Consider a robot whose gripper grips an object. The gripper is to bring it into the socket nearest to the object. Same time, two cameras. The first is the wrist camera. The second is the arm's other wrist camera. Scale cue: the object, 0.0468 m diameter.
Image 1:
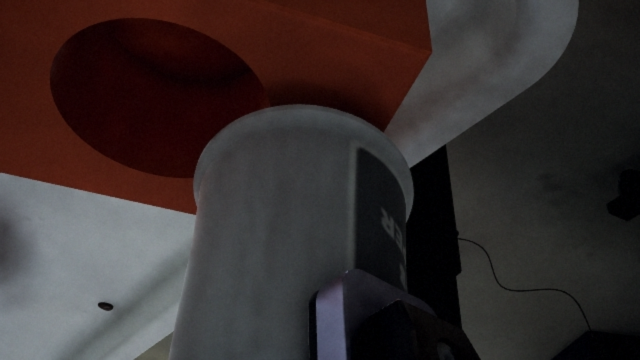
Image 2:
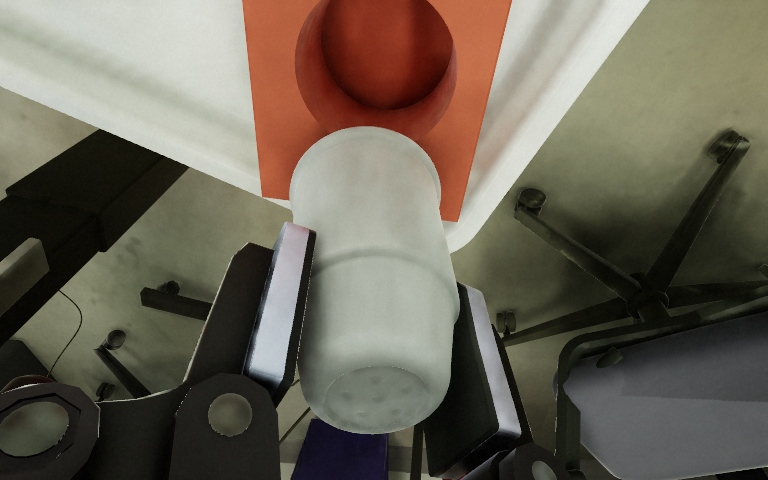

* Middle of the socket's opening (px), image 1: x=163, y=109
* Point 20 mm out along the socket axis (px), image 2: x=366, y=97
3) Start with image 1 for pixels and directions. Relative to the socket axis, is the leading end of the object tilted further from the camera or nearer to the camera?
Further
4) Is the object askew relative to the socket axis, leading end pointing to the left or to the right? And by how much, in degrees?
Right, 1.8°
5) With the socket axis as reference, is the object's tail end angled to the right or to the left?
Left
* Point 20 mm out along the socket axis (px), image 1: x=142, y=178
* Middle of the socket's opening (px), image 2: x=375, y=74
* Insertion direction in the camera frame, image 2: [0.09, -0.60, 0.79]
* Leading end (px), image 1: x=303, y=192
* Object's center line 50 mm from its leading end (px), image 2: x=372, y=310
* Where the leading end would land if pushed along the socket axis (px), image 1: x=307, y=141
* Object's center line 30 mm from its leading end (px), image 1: x=294, y=305
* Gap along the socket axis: 14.8 mm
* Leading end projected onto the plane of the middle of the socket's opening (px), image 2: x=371, y=174
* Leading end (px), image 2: x=365, y=197
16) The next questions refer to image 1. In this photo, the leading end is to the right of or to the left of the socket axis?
Right
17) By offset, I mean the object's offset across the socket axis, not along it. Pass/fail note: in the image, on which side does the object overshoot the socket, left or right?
Right
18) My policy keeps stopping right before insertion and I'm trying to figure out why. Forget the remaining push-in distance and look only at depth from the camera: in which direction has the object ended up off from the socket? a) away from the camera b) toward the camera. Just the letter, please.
a
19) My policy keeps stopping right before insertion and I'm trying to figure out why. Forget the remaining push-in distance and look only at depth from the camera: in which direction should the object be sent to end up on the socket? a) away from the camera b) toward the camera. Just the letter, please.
b
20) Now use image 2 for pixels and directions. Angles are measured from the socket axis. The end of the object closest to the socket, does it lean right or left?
It leans left.
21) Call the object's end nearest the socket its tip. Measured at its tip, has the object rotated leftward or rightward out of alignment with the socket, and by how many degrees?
Leftward, 8.0°
